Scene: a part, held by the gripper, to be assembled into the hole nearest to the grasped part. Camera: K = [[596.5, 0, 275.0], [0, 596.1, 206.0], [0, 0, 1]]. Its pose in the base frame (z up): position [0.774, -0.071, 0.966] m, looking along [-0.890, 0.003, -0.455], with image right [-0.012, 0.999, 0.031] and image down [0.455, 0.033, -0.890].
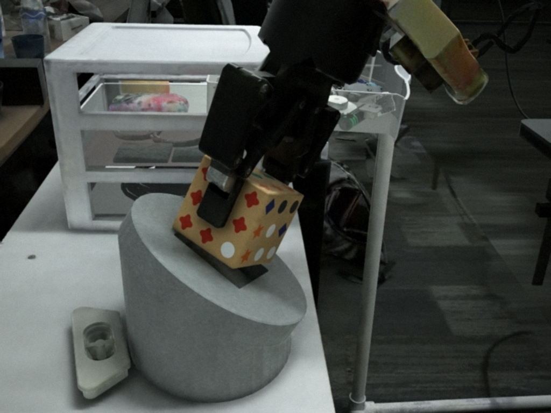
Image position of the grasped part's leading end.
[222, 245]

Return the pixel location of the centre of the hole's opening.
[223, 253]

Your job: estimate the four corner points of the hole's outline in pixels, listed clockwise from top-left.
[173, 234], [210, 222], [269, 270], [239, 289]

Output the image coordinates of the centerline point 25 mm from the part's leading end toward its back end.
[236, 215]

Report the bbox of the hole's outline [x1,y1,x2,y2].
[173, 222, 269, 289]

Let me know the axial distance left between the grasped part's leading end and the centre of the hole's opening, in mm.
5.1

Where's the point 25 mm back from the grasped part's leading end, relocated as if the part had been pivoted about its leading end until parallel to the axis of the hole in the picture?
[240, 218]

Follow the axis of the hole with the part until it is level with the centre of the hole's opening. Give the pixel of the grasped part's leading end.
[218, 251]

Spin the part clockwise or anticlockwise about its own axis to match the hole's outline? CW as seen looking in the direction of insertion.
anticlockwise

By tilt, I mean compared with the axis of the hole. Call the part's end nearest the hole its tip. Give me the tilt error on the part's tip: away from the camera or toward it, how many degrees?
Toward the camera, 4°

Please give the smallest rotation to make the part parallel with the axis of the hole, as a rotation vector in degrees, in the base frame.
[-7, 5, -4]

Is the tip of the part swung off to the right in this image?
Yes.

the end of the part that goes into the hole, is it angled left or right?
right

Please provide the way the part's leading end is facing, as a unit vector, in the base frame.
[0.22, -0.40, -0.89]

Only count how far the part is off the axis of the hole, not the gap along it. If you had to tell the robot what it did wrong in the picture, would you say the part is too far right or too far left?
I'd say it's too far left.

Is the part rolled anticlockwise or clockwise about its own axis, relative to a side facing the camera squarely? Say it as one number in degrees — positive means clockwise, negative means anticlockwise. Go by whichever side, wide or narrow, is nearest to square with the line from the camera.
27
